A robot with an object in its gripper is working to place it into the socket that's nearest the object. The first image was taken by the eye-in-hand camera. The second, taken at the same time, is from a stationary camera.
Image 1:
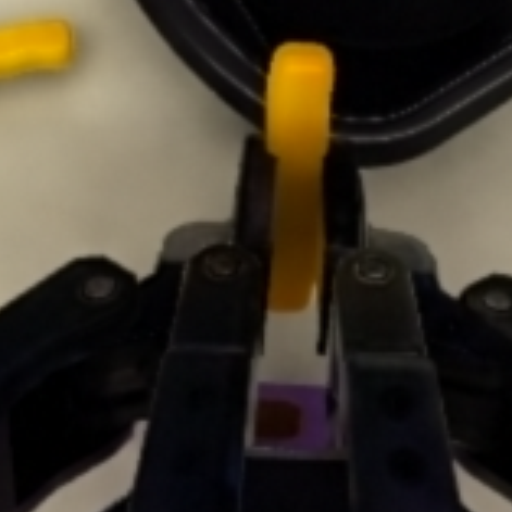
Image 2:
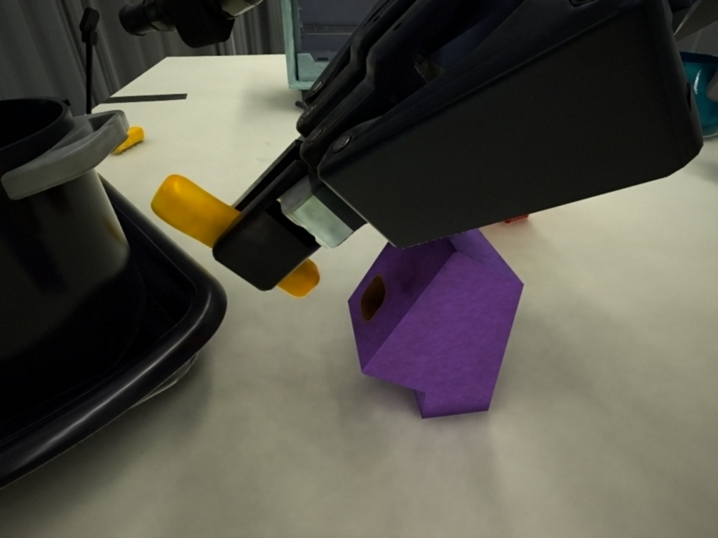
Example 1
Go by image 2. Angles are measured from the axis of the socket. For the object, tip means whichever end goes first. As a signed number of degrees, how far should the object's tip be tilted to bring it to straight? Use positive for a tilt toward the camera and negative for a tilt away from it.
+7°
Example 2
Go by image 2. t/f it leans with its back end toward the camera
true
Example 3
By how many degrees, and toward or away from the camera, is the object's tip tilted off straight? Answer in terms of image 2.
7 degrees, away from the camera.
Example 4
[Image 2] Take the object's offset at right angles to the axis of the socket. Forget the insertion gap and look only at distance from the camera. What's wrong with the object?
Too far from the camera.
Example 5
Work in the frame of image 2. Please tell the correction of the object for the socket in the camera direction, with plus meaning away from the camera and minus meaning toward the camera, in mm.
-4.1 mm
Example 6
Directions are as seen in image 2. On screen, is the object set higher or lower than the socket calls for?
lower
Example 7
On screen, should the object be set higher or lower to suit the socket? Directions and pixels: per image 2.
higher
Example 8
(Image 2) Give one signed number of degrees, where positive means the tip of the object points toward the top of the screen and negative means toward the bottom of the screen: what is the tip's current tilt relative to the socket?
-10
